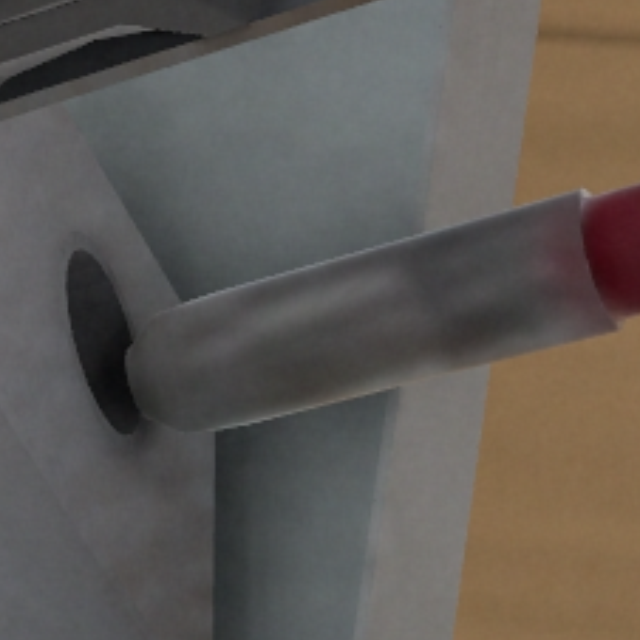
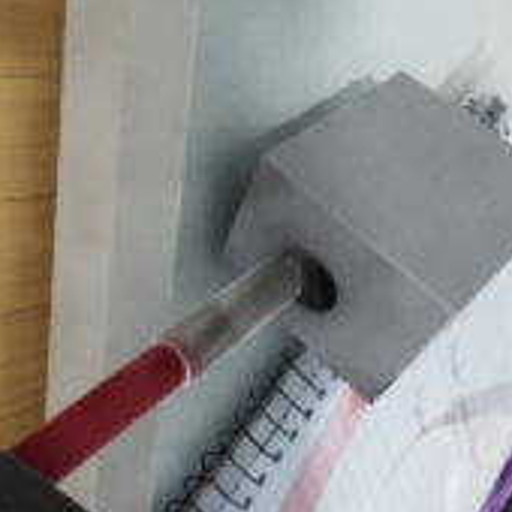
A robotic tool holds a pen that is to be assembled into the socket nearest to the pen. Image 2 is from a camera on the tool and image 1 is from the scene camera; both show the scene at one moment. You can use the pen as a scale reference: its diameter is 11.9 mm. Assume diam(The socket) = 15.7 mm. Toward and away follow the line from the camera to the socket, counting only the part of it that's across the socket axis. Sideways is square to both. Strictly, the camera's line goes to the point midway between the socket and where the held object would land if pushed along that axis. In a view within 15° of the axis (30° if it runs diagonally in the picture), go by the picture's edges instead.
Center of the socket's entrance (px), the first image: (103, 342)
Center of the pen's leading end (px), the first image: (133, 384)
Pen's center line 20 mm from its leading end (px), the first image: (361, 323)
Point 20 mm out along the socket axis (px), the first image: (332, 279)
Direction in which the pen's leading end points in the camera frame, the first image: [-0.94, 0.26, 0.23]
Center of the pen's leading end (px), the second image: (293, 269)
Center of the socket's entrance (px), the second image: (308, 283)
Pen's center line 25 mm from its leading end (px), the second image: (223, 322)
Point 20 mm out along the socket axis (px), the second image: (254, 327)
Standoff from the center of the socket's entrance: 0.7 mm
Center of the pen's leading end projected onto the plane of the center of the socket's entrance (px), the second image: (295, 267)
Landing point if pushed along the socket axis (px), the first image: (125, 387)
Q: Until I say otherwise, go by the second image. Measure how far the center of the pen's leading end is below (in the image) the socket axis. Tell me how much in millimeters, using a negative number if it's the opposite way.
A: -4.7
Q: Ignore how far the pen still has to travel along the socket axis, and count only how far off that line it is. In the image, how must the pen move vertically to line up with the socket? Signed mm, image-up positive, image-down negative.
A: -4.7 mm
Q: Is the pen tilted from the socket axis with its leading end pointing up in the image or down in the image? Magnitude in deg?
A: 0°
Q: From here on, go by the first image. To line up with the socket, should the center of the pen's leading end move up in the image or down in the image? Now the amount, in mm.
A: 4.0 mm up
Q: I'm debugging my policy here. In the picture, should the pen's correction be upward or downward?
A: Upward
